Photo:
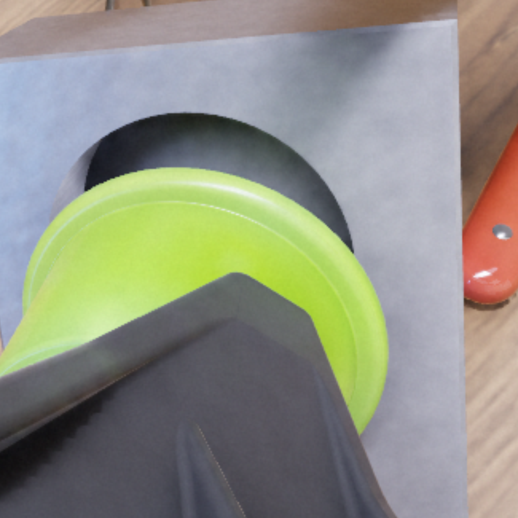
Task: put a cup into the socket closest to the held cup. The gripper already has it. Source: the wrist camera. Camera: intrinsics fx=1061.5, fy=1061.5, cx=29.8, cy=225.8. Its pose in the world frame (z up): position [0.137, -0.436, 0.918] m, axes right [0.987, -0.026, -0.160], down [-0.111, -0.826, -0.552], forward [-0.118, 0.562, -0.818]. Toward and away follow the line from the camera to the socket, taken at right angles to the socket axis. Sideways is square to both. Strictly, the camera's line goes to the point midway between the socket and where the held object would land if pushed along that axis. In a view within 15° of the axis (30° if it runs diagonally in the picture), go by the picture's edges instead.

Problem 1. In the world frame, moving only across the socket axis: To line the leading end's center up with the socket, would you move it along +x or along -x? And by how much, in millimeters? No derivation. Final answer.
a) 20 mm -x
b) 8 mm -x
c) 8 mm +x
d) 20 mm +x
b

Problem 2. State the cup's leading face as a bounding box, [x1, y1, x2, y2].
[28, 165, 388, 477]

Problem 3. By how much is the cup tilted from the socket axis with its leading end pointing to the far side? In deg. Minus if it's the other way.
-7

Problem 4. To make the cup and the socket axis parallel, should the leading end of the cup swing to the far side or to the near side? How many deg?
far side, 7°

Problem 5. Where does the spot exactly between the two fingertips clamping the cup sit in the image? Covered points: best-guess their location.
(137, 386)

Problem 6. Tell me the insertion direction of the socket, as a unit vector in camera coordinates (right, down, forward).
[0.35, -0.36, 0.87]

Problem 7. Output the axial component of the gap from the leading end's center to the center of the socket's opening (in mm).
33 mm

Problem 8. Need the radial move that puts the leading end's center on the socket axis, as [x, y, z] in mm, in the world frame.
[-7.6, -0.2, -4.0]

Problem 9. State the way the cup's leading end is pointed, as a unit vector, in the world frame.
[0.32, 0.82, -0.47]

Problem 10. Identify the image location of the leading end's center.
(197, 332)

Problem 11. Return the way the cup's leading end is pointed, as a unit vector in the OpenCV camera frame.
[0.37, -0.46, 0.81]

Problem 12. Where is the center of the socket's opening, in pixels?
(193, 262)

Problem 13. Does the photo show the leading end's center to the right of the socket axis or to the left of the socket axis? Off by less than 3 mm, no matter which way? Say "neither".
right

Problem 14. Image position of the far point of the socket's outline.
(134, 379)

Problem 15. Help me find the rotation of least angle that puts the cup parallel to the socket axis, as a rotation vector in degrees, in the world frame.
[-6, 3, 1]

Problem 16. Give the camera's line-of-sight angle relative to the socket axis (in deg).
26°

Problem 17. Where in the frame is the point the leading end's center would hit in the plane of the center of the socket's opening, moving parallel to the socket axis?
(238, 244)

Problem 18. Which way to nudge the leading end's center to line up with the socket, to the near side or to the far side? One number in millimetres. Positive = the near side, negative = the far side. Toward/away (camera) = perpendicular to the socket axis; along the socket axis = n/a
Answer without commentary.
-7

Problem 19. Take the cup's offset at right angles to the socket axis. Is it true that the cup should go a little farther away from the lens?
Yes
